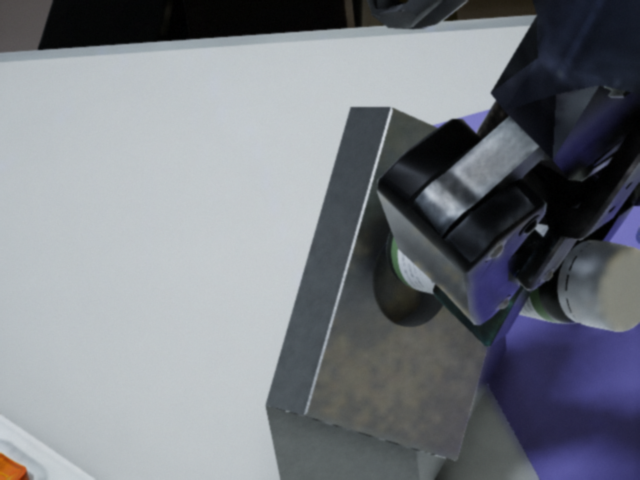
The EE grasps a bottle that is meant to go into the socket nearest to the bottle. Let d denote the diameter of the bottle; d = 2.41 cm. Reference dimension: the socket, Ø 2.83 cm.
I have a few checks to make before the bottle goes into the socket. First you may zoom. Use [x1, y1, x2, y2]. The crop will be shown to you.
[300, 80, 640, 420]
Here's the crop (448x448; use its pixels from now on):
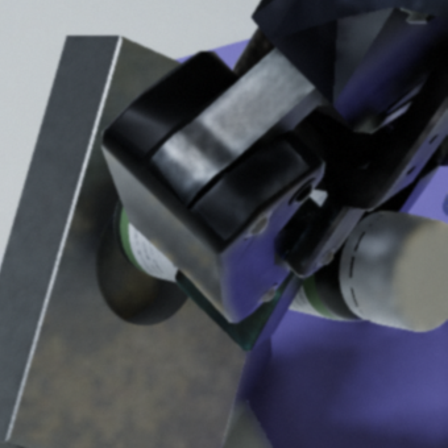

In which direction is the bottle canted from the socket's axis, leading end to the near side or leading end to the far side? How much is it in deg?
4 degrees to the near side

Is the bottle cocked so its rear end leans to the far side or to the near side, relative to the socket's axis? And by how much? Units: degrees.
4 degrees to the far side

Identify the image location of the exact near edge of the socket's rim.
(96, 254)

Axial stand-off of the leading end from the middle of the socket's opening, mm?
4 mm

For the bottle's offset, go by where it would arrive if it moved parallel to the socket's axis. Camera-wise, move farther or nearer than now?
Farther

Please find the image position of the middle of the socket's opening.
(148, 260)

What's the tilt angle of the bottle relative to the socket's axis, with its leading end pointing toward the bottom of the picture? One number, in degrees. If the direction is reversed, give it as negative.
-4

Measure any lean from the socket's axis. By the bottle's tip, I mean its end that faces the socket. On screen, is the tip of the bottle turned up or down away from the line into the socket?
up

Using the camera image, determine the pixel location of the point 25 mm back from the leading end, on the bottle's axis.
(231, 234)

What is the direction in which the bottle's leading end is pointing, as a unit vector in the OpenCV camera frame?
[-0.62, -0.14, 0.78]

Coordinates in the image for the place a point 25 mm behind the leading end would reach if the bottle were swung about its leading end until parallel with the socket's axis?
(226, 225)

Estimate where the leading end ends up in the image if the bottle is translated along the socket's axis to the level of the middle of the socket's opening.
(138, 216)

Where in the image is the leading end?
(150, 217)

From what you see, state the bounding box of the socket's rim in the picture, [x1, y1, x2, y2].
[96, 194, 199, 325]

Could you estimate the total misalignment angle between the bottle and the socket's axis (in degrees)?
5
